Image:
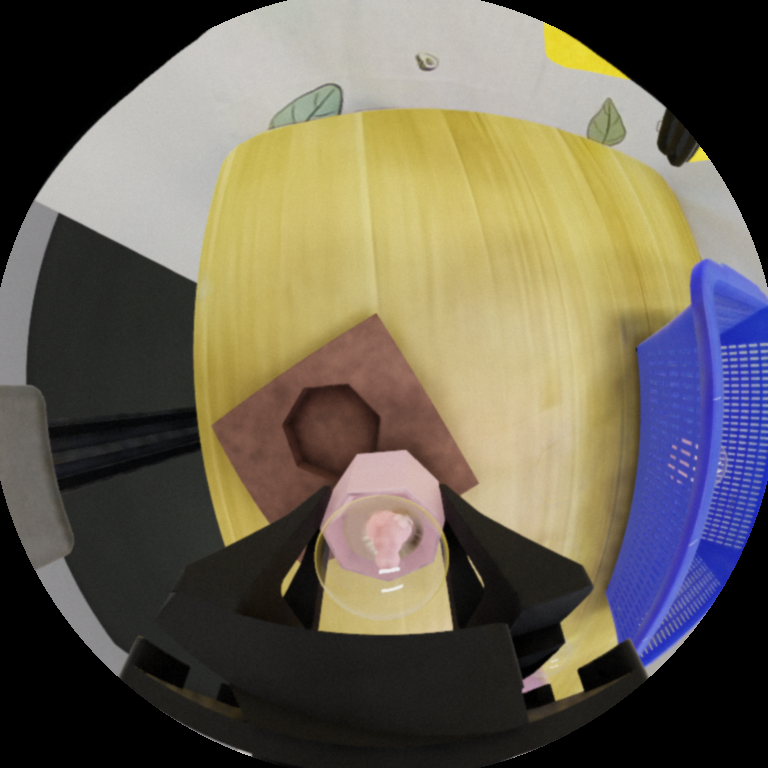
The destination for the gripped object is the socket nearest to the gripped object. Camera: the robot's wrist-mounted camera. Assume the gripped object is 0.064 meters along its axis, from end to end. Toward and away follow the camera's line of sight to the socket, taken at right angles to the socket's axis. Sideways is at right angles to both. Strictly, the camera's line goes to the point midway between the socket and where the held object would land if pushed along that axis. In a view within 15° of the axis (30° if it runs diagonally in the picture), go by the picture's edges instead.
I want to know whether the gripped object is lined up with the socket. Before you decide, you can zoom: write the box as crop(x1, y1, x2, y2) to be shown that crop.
crop(140, 290, 540, 690)
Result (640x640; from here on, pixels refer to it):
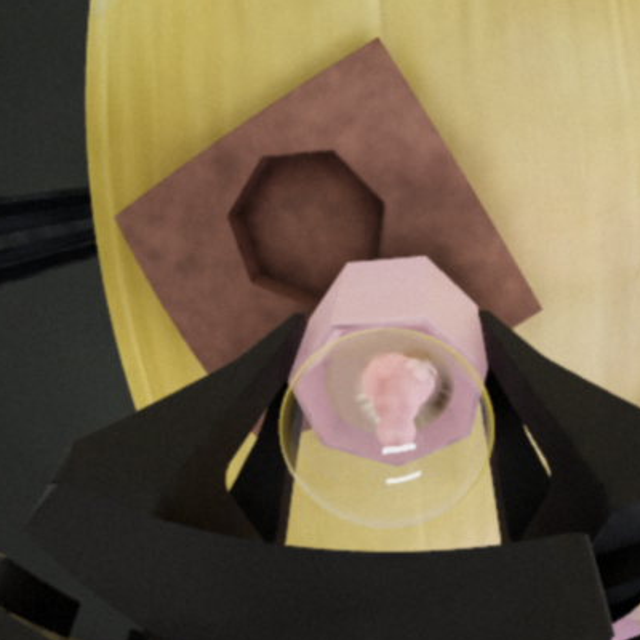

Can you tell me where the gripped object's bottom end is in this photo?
(394, 329)

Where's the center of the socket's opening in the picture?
(304, 229)

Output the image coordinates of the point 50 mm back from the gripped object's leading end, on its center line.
(390, 445)

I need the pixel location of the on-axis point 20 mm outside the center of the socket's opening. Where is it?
(287, 241)

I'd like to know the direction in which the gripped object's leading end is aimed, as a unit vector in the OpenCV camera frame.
[0.02, -0.07, 1.00]

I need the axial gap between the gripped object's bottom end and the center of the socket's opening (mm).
15.8 mm

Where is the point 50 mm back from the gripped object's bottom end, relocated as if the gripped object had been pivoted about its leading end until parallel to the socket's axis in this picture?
(386, 431)

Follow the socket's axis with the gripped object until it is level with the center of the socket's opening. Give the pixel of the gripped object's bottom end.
(395, 311)

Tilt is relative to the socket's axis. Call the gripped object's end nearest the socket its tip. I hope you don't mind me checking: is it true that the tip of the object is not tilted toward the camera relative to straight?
No

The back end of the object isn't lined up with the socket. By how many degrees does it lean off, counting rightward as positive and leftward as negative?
+2°

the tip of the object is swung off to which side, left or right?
left

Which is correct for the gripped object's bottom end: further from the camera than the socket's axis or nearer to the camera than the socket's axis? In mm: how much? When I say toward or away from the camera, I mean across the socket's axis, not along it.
further, 11.6 mm

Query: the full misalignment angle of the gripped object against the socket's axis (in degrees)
4 degrees
